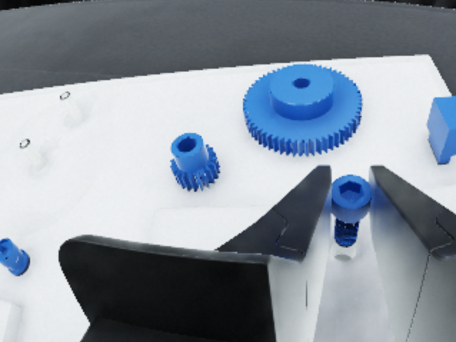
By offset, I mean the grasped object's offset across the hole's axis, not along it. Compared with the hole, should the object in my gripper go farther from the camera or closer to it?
It should go closer to the camera.
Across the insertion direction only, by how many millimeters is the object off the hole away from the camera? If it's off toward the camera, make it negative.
+2.1 mm
